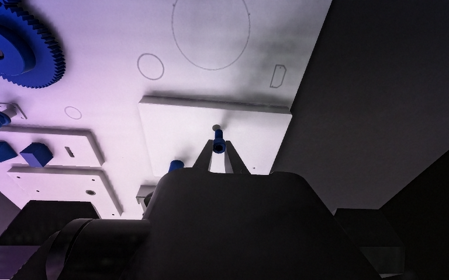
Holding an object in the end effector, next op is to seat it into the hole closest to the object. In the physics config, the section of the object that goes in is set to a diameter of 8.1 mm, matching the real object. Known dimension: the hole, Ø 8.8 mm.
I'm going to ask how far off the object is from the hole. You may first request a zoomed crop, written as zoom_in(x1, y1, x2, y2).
zoom_in(170, 80, 270, 180)
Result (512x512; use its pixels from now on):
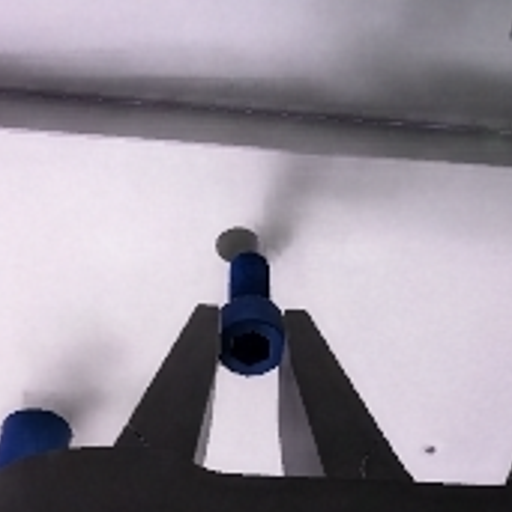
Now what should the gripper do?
Swing the object's back end 6° further from the camera, pivoting on its leading end. Move the object 2.2 mm to the left and 2.4 mm nearer to the camera. Then push it straight in.
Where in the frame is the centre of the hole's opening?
(238,246)
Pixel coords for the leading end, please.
(249,267)
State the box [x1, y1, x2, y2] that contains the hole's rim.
[216, 227, 260, 263]
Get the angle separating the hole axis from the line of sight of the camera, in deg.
35°
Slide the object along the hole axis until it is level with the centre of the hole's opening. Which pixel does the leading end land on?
(249,255)
